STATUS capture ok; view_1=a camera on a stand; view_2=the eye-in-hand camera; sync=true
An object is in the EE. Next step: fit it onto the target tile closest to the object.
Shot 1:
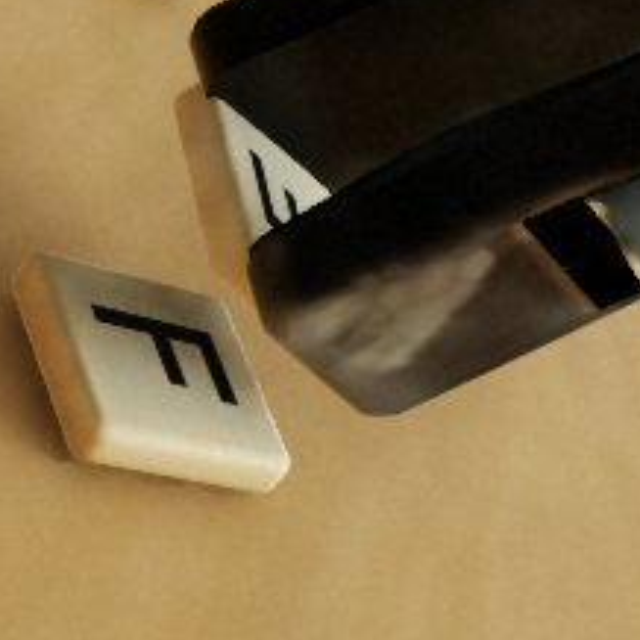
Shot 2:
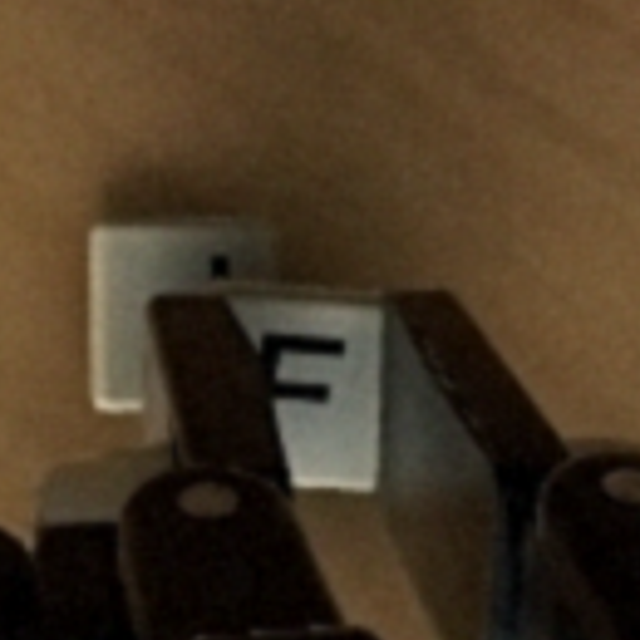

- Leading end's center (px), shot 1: [253, 243]
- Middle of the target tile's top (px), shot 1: [166, 356]
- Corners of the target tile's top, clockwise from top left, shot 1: [27, 240], [227, 293], [301, 469], [96, 428]
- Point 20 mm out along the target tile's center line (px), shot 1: [313, 177]
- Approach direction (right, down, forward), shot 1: [-0.65, 0.60, 0.48]
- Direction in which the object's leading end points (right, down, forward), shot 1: [-0.88, 0.42, 0.24]
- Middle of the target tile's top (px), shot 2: [190, 312]
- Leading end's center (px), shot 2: [289, 377]
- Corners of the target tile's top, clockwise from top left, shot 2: [94, 216], [279, 216], [285, 408], [97, 411]
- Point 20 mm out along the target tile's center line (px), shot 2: [250, 303]
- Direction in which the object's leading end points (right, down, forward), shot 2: [-0.06, -0.23, 0.97]
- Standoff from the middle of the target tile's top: 7 mm
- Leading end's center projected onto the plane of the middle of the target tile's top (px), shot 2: [266, 377]
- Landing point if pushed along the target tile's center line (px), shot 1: [204, 302]
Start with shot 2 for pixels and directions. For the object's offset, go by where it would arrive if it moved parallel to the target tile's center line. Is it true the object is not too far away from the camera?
No
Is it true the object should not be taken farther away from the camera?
Yes
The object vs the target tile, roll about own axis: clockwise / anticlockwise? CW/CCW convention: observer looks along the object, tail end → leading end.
Clockwise
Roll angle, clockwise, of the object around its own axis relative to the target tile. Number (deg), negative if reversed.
5
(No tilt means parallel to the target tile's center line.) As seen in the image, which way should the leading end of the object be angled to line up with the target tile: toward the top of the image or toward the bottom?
bottom
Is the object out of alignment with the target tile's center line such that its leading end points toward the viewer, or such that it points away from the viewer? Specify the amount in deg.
9° away
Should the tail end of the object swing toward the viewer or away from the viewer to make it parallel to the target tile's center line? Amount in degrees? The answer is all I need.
9° away
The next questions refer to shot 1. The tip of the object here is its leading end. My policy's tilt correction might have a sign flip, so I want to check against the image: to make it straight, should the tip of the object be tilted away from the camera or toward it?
The tip should be tilted away from the camera.
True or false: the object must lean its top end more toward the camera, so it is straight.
True
